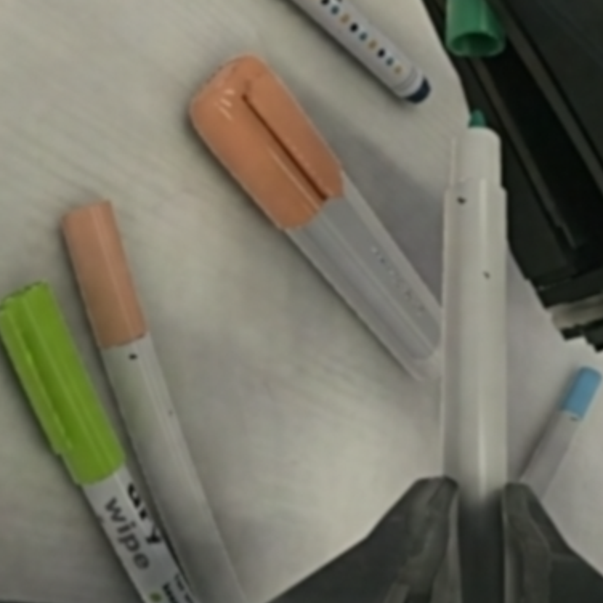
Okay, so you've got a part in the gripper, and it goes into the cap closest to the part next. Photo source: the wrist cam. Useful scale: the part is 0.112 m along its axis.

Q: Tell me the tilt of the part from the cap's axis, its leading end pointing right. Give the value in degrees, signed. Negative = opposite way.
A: 0
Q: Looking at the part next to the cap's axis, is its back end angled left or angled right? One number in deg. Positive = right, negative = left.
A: 0
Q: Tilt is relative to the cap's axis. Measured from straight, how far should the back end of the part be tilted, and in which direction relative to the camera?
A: 5°, away from the camera
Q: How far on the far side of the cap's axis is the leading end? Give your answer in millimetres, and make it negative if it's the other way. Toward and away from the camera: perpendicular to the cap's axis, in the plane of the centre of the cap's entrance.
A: 3
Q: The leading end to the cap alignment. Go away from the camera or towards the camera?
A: Towards
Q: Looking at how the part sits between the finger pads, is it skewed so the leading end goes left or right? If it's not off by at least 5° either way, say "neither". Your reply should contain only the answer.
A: neither
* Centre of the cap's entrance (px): (475, 44)
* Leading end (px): (476, 111)
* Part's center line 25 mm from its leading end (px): (475, 222)
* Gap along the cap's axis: 14 mm
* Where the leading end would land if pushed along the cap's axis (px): (477, 51)
